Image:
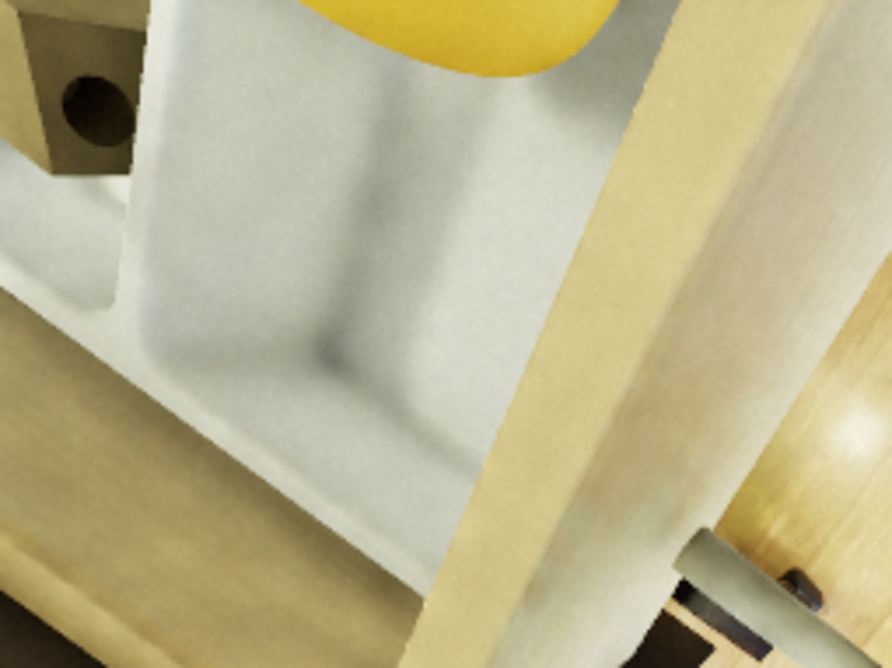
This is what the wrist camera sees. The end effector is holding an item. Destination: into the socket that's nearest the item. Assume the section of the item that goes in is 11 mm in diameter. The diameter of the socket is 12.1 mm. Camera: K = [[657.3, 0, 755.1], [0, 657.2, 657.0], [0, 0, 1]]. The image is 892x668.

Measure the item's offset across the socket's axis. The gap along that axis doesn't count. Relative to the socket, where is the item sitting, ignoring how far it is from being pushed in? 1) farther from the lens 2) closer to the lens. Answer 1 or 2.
1
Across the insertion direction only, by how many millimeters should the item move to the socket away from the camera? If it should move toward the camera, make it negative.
-1.8 mm
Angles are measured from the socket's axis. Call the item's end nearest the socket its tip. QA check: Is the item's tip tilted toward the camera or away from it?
The tip is tilted 3.9° toward the camera.
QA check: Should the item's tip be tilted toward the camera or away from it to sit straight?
The tip should be tilted 3.9° away from the camera.
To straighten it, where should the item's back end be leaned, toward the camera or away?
It should be leaned toward the camera.
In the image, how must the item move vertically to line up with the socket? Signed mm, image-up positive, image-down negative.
-4.5 mm
